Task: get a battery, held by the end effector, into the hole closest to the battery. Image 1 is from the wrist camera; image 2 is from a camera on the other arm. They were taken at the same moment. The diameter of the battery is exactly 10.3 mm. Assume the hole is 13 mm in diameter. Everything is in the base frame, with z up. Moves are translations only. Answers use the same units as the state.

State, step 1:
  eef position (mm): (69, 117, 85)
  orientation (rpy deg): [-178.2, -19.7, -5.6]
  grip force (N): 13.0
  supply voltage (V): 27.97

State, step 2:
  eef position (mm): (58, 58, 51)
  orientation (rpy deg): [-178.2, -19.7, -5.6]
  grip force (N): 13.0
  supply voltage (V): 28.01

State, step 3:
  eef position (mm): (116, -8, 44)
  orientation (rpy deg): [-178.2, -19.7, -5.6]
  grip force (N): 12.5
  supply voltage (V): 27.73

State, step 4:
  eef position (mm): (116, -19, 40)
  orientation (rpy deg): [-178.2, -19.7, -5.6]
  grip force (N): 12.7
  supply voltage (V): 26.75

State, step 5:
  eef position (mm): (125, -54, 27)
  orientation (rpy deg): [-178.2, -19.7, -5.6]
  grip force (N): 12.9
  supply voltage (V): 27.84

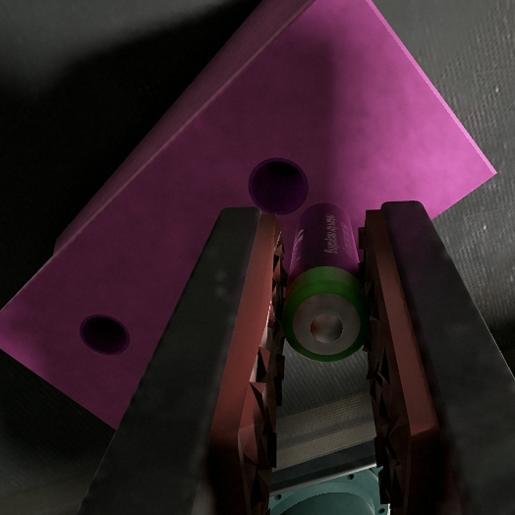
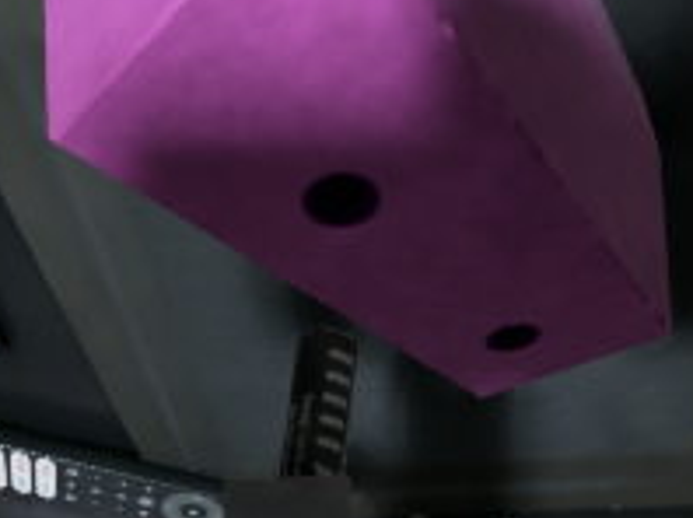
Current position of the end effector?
(125, -54, 27)
